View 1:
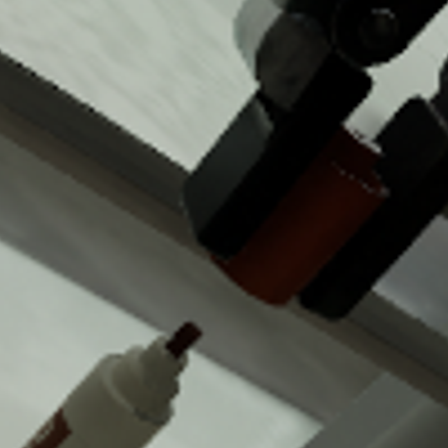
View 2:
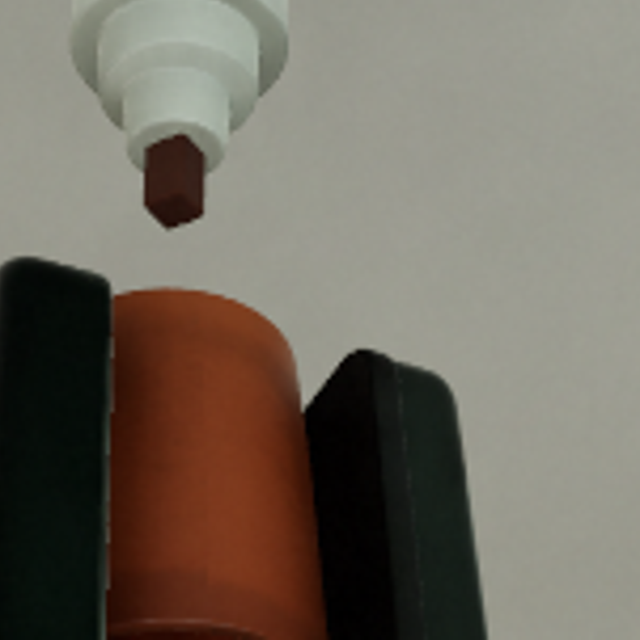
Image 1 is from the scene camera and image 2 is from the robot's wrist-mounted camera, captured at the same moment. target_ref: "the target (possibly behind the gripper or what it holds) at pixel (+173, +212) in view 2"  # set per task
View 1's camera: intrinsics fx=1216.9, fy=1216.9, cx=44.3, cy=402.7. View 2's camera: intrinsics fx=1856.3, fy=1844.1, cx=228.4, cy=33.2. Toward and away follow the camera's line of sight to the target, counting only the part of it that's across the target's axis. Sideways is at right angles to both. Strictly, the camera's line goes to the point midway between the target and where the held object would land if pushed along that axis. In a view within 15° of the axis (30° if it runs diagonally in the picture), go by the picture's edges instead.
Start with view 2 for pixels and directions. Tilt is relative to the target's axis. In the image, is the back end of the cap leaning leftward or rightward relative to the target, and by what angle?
Rightward, 2°
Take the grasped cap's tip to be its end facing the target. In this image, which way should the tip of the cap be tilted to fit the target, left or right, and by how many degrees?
Right, 2 degrees
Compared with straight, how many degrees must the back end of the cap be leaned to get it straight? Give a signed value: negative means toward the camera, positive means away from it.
+5°
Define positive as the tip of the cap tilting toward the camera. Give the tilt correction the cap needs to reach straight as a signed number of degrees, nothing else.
5
